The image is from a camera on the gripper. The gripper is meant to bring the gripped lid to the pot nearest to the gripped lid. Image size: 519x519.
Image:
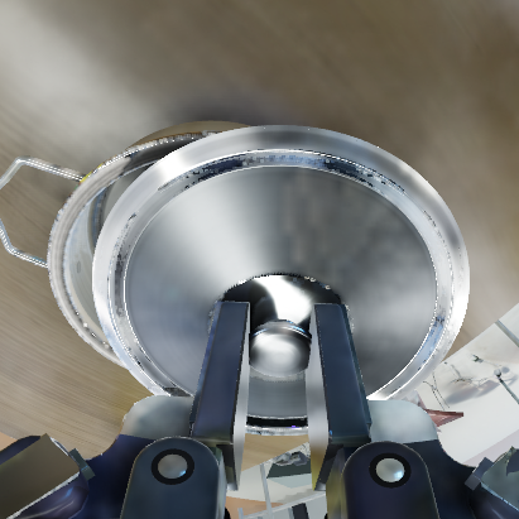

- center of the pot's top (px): (213, 298)
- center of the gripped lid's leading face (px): (280, 322)
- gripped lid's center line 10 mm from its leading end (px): (280, 349)
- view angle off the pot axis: 45 degrees
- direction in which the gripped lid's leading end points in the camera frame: [0.01, -0.38, 0.93]
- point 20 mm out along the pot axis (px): (216, 353)
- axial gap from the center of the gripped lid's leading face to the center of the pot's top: 16.3 mm
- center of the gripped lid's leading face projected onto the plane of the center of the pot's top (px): (271, 280)
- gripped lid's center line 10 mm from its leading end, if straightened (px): (287, 354)

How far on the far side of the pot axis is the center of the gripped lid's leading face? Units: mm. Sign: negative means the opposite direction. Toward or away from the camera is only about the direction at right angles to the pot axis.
-4.8

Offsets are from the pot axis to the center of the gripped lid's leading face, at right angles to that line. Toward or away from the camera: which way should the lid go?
Away from the camera

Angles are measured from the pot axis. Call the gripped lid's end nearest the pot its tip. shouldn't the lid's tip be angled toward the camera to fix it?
yes

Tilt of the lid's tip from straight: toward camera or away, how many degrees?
Away, 10°

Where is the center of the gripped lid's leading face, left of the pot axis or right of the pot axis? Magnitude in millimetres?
17.1 mm right

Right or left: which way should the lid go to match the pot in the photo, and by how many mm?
Left, 17.1 mm

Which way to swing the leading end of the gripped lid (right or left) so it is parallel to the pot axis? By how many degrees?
9 degrees left

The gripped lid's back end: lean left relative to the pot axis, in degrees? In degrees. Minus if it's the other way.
+9
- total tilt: 14 degrees
